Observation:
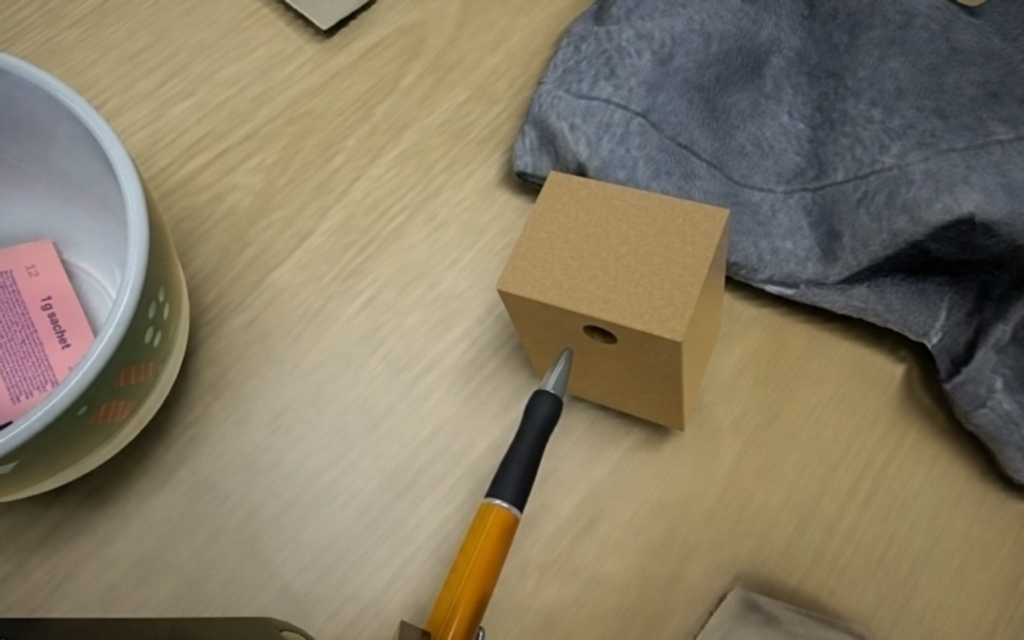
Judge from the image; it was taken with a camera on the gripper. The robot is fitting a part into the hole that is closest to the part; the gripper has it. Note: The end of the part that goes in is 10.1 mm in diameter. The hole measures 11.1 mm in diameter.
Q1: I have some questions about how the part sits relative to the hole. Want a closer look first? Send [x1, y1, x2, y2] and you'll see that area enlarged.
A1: [470, 290, 660, 480]
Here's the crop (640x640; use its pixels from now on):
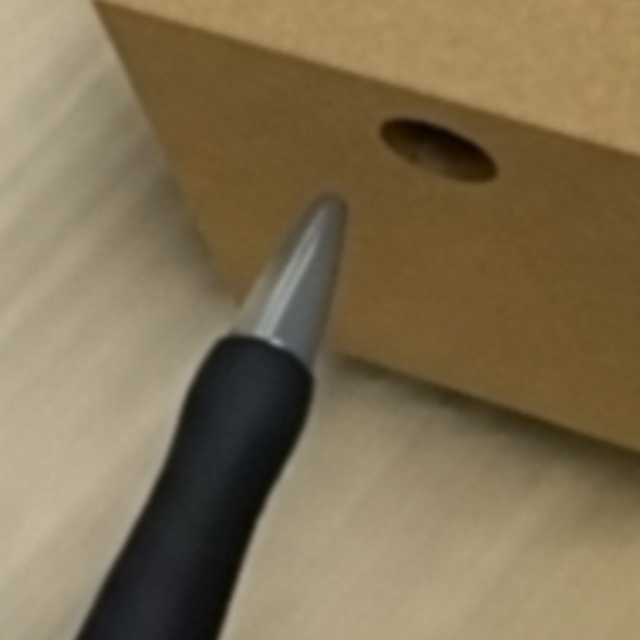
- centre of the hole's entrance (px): (438, 151)
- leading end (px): (334, 199)
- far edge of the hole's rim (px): (428, 172)
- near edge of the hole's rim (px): (448, 129)
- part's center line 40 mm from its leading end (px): (166, 598)
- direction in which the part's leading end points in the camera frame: [0.37, -0.77, 0.52]
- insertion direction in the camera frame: [0.40, -0.85, 0.34]
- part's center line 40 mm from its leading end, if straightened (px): (154, 622)
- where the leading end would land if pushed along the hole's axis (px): (364, 128)
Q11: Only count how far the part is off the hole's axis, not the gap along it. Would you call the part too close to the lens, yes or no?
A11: No
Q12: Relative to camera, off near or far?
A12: Far
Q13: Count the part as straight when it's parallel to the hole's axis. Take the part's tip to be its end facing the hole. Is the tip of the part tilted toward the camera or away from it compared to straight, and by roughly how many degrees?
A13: Away from the camera, 11°
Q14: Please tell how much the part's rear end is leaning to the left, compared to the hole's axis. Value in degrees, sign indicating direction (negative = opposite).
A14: 0
